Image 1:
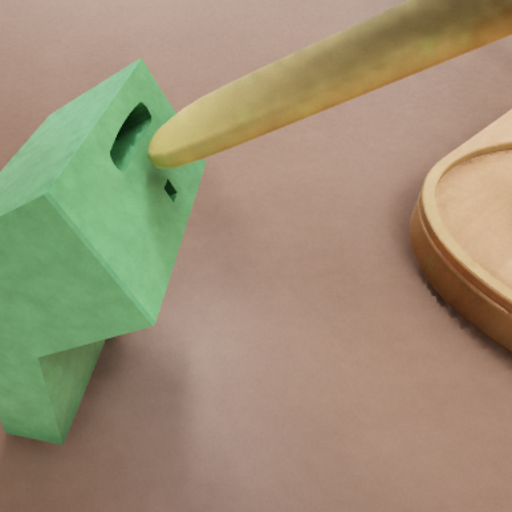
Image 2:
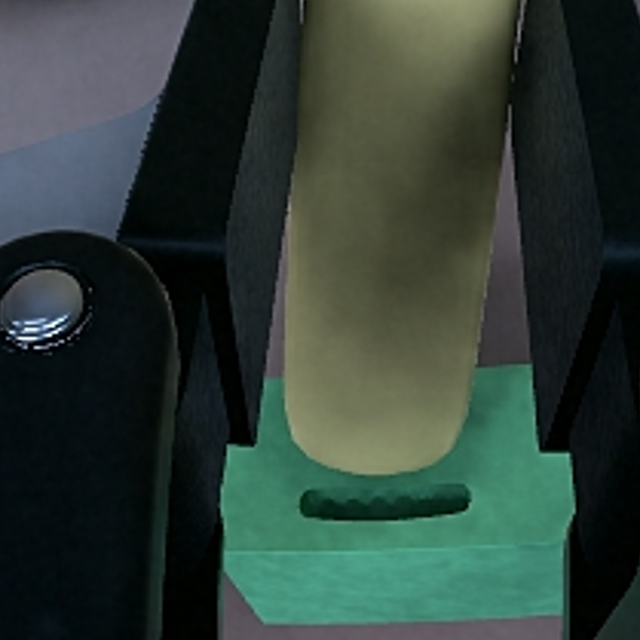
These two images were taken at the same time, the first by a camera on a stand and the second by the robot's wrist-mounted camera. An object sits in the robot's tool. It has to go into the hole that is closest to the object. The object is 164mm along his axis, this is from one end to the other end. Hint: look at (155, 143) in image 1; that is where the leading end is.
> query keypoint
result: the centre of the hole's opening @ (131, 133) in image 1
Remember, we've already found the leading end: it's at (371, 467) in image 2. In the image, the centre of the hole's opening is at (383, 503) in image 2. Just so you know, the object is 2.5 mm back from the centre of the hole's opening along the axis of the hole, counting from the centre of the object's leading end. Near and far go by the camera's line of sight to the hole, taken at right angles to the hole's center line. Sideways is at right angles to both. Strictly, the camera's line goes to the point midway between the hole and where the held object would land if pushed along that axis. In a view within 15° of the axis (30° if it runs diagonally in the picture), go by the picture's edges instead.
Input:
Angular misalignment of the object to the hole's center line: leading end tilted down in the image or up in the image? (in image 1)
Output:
Up
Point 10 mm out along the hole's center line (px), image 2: (373, 471)
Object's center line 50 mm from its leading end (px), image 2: (391, 246)
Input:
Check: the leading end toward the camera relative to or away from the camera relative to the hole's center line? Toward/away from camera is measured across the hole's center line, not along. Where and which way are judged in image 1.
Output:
Away
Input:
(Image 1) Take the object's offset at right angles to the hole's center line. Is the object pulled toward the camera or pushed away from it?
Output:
pushed
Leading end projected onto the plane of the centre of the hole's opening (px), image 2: (373, 475)
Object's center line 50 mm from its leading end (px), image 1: (405, 33)
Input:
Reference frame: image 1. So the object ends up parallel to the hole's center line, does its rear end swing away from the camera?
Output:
Yes
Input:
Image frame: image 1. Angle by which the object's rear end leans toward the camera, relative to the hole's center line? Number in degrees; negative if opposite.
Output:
10.9
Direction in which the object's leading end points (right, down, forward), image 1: [-0.73, 0.17, 0.66]
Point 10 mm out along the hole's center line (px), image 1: (171, 112)
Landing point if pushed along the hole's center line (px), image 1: (146, 147)
